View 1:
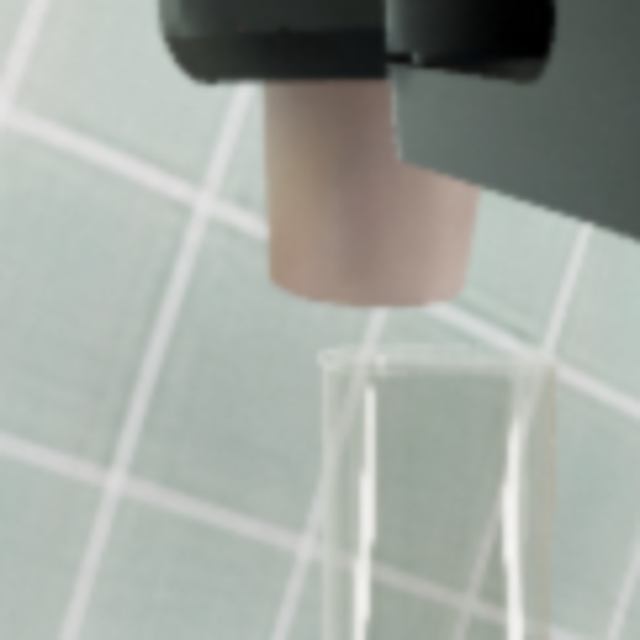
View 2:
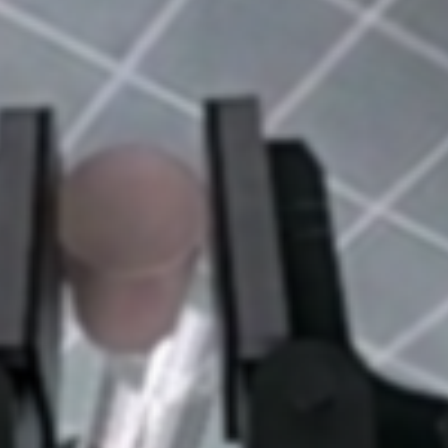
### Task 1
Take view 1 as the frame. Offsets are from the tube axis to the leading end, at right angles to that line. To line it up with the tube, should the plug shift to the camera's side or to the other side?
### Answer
the other side
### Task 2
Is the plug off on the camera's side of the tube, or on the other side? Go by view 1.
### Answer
the camera's side
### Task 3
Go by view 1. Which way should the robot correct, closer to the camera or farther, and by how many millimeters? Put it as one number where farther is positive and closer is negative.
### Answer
+3.1 mm
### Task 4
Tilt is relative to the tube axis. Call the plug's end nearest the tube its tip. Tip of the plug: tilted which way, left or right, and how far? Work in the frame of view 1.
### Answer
3° to the left
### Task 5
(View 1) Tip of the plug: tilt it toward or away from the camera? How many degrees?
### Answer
Toward, 13°
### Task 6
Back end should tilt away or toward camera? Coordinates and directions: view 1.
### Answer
away
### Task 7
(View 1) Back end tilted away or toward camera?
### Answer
toward
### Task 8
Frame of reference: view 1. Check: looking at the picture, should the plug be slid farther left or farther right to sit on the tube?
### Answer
Farther right
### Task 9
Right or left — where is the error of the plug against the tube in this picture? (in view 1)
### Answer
Left
